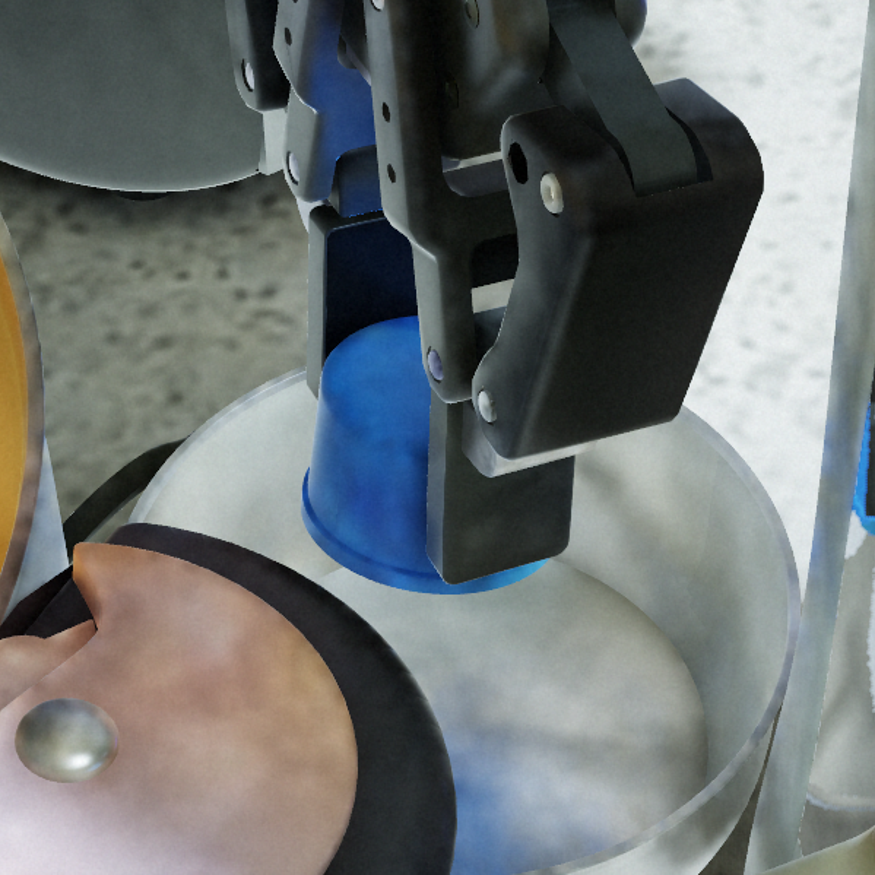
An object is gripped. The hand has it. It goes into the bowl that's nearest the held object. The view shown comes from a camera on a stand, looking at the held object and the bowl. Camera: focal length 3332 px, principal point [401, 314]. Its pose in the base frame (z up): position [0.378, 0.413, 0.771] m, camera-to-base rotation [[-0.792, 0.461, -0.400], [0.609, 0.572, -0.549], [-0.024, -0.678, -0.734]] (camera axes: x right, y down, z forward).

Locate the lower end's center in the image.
[431, 513]
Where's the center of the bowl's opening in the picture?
[453, 592]
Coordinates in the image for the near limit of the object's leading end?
[436, 596]
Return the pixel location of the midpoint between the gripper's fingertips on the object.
[434, 476]
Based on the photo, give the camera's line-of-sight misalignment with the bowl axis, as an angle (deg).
38
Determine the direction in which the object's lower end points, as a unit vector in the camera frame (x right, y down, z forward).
[-0.09, 0.83, 0.55]
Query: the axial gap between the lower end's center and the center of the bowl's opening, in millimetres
7.8
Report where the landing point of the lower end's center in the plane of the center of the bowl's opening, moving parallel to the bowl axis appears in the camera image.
[432, 543]
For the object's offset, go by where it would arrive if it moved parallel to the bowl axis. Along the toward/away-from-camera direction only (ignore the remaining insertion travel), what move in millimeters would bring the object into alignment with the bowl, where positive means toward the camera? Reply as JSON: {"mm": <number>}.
{"mm": 10.1}
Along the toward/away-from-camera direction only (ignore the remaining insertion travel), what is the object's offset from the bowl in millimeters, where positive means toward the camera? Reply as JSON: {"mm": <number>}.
{"mm": -10.1}
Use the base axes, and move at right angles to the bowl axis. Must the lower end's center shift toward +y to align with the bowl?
Yes
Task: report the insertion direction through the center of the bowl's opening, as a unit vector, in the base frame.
[0.00, 0.00, -1.00]
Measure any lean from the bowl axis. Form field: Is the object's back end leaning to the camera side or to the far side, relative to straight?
The back end leans 13° to the far side.
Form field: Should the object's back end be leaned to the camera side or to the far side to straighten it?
The back end should be leaned 13° to the camera side.
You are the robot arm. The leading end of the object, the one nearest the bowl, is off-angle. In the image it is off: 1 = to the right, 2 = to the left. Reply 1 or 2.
2
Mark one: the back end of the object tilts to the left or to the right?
right
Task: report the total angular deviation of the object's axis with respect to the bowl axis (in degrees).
15
